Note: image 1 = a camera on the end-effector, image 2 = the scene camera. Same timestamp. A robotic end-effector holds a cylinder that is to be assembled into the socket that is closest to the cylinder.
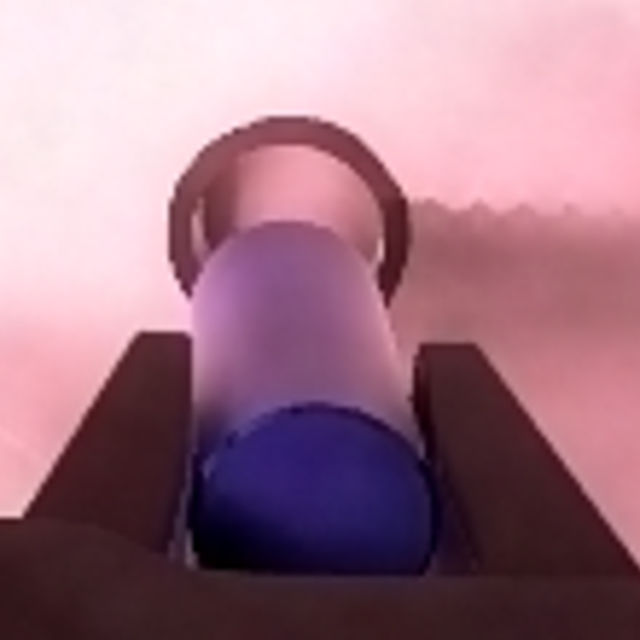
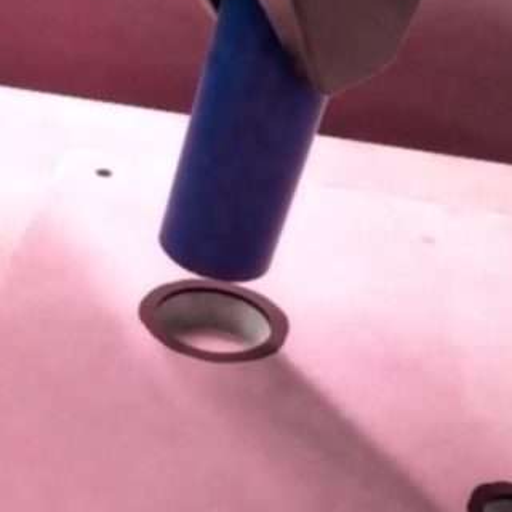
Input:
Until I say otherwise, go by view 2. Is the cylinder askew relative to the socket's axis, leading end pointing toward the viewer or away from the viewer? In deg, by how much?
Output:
1 deg away

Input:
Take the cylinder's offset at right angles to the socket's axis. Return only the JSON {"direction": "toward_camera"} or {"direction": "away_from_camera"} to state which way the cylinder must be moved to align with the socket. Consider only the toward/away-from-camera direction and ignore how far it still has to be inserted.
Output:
{"direction": "away_from_camera"}

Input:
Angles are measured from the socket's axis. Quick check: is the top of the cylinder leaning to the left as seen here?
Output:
No.

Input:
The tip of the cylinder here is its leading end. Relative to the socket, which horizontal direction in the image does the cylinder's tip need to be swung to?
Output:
Right
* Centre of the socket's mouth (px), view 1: (288,237)
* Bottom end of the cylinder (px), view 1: (285,310)
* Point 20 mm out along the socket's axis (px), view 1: (273,312)
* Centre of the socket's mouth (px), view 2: (213,318)
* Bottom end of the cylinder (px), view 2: (213,251)
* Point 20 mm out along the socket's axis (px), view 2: (235,195)
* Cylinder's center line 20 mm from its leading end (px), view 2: (253,121)
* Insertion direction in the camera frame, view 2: [-0.12, 0.88, 0.46]
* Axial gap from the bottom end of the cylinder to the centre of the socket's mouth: 1.21 cm
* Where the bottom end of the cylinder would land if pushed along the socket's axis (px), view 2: (201,324)
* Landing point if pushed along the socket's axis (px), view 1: (294,265)

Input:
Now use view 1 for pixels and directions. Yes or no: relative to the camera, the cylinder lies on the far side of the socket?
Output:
Yes

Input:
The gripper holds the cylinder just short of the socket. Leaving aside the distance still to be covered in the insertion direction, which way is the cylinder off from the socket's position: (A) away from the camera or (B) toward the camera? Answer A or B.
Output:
A

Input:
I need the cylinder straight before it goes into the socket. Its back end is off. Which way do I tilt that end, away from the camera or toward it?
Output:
Away from the camera.

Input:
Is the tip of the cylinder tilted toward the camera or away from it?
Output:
away
